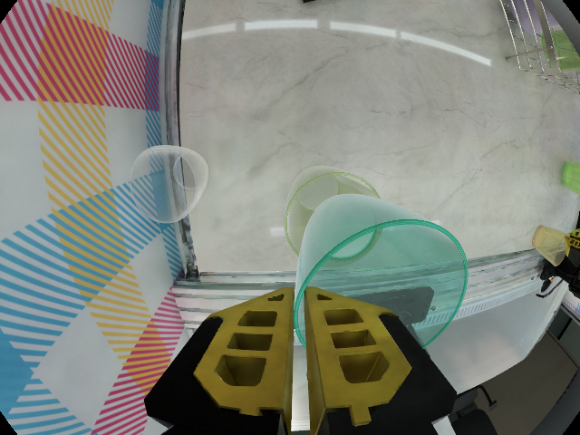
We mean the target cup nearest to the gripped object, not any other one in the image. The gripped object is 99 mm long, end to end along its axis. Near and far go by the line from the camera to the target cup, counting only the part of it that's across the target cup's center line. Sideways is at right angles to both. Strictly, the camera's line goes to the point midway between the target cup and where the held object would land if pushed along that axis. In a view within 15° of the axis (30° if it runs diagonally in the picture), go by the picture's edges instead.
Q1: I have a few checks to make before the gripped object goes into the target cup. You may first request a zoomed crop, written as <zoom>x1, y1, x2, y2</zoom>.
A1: <zoom>240, 130, 450, 340</zoom>
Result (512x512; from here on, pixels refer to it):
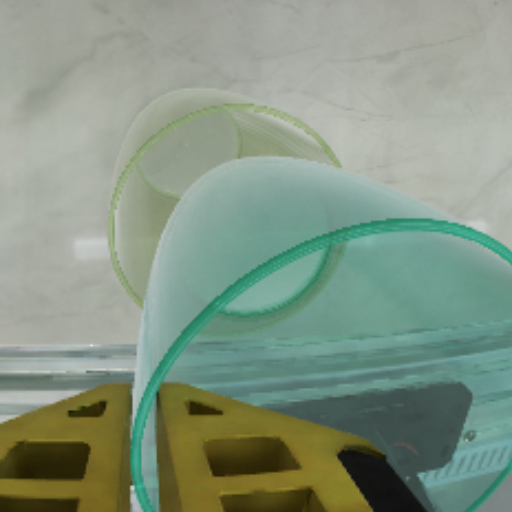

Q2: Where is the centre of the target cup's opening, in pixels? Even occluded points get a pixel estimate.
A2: (234, 230)

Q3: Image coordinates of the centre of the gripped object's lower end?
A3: (251, 238)

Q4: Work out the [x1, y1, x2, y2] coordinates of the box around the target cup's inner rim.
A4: [114, 110, 346, 333]

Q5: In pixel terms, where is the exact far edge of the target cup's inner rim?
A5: (284, 317)

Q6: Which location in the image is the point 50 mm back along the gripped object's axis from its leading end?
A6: (293, 311)

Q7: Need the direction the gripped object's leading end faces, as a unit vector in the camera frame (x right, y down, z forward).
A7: [0.01, -0.30, 0.95]

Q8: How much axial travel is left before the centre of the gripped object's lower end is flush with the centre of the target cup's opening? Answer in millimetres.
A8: 2.9 mm

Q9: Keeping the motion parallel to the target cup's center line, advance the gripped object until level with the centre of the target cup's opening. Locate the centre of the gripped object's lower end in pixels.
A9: (249, 235)

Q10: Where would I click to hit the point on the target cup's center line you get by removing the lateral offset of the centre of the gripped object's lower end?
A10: (236, 234)

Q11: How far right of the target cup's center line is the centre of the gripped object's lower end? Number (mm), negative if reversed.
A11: 3.2

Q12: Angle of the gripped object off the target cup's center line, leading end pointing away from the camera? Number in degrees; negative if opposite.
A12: 3

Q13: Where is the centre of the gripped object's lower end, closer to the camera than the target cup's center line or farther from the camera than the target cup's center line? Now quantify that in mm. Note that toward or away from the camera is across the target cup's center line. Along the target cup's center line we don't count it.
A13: Farther, 3.8 mm

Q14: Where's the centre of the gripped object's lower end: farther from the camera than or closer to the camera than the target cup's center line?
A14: Farther

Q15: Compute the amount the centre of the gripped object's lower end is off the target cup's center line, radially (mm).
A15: 4.9 mm
